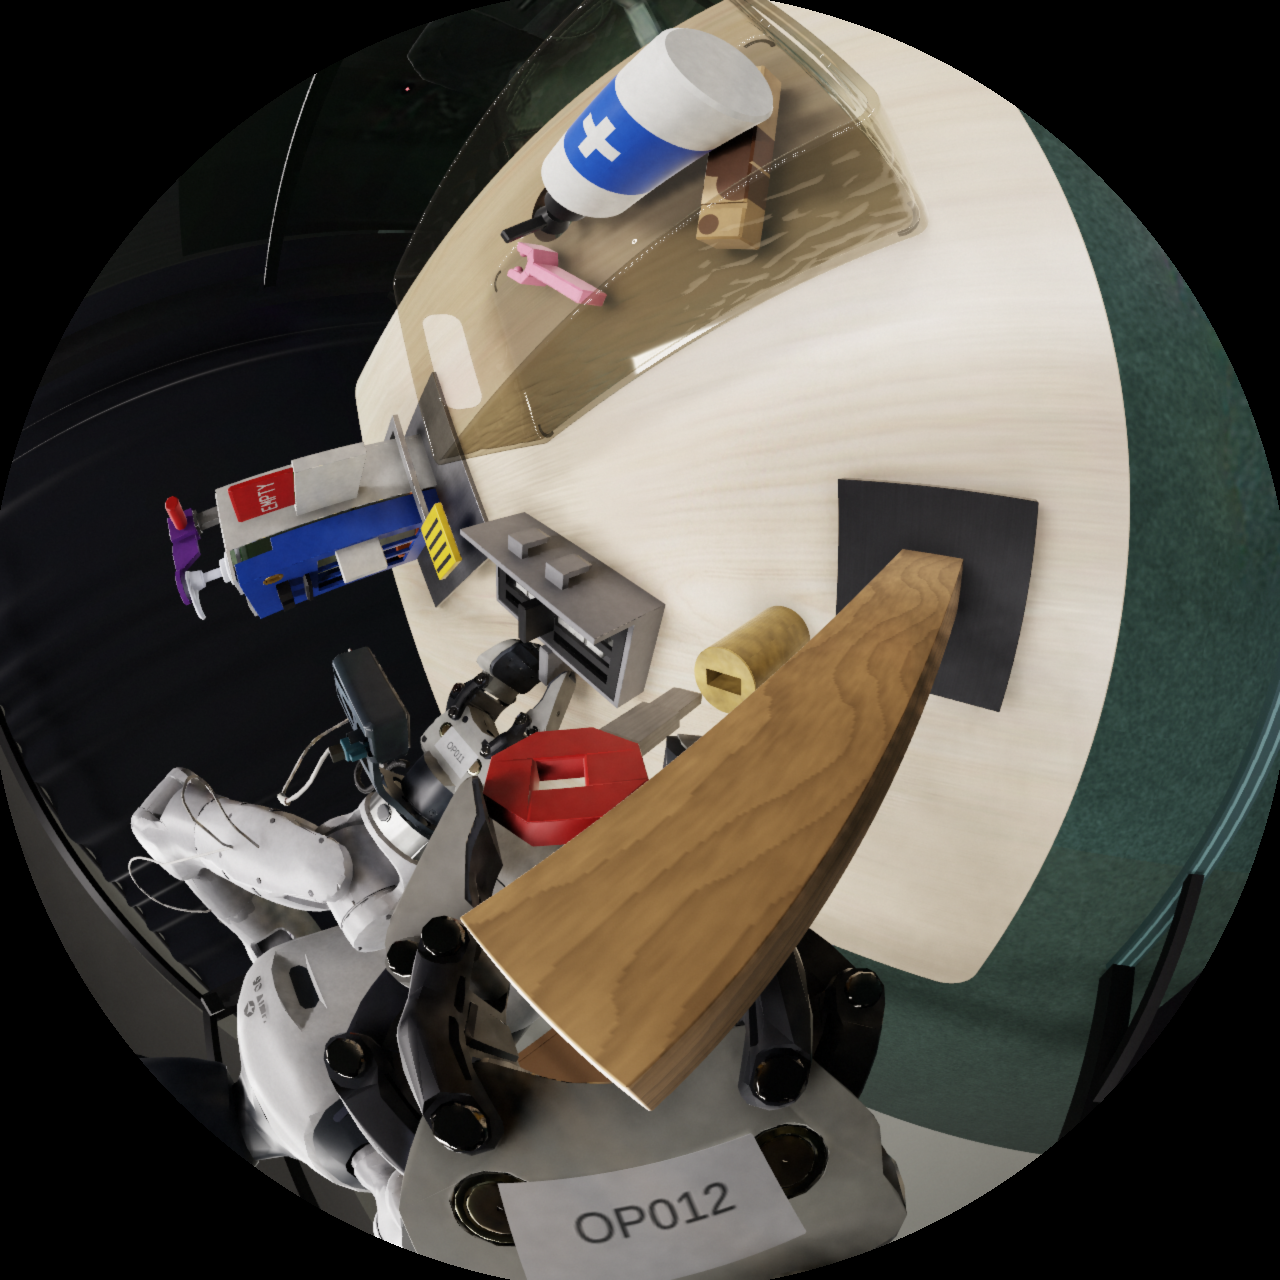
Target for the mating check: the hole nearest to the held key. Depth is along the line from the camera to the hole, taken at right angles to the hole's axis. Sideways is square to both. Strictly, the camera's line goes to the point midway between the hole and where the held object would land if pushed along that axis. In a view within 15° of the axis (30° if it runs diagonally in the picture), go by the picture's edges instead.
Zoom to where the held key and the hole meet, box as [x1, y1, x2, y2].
[570, 600, 790, 820]
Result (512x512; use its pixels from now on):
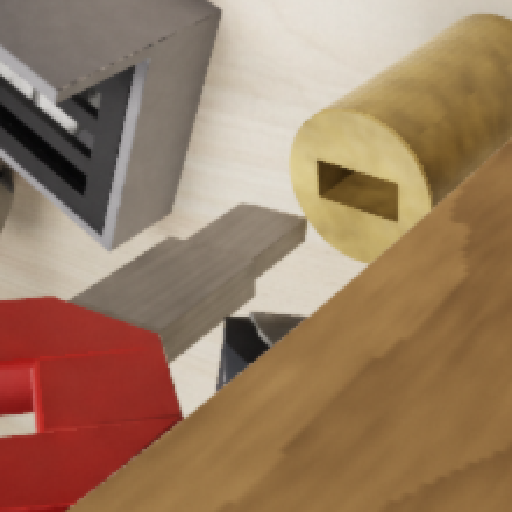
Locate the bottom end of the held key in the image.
[281, 215]
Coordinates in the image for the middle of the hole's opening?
[357, 190]
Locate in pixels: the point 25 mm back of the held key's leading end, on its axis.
[190, 280]
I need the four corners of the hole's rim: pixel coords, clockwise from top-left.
[316, 158], [398, 183], [398, 222], [318, 196]
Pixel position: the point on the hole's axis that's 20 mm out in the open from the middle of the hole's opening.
[285, 245]
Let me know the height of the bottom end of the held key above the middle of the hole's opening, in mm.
17 mm
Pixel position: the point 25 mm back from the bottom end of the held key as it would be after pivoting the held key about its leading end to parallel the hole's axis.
[174, 292]
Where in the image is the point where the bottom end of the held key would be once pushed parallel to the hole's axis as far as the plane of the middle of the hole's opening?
[342, 170]
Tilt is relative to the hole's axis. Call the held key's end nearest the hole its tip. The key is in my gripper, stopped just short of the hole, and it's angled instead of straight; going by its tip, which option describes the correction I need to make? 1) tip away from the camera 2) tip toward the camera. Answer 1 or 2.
2
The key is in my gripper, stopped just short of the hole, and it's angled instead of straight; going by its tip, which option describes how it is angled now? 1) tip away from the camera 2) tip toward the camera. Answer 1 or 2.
1
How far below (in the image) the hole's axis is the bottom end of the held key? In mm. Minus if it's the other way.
-4
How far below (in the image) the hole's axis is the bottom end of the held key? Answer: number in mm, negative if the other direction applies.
-4
